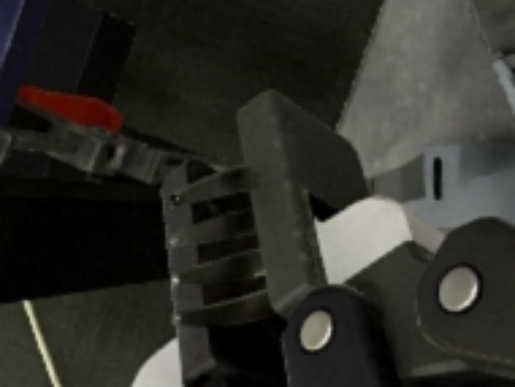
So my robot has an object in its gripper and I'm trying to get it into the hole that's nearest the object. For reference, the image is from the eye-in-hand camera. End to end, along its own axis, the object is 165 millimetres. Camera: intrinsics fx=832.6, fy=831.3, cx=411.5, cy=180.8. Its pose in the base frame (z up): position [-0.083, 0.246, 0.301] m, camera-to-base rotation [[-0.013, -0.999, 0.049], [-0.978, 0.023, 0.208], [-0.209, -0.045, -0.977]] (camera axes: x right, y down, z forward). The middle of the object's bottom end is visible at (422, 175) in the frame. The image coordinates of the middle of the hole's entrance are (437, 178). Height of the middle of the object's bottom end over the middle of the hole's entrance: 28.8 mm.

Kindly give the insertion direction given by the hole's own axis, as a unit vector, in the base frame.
[0.00, 0.00, -1.00]
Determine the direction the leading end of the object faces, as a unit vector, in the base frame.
[0.10, 0.03, -0.99]
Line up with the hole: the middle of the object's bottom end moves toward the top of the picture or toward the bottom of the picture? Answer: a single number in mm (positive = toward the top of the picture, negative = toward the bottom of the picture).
0.5
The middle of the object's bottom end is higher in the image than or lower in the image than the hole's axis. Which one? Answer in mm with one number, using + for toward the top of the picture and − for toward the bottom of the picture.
-0.5
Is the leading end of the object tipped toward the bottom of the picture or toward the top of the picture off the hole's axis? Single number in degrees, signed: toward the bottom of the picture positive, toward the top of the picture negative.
-6
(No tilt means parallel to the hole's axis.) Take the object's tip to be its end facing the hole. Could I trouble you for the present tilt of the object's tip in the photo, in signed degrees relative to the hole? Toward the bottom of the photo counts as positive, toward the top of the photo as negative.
-6°
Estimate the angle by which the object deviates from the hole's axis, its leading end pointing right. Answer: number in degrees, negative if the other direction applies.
-2
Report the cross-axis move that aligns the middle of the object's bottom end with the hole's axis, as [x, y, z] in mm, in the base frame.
[0.5, 0.4, 0.0]
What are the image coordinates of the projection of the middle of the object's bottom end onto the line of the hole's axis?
(420, 174)
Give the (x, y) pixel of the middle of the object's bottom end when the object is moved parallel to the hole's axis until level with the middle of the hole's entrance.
(438, 180)
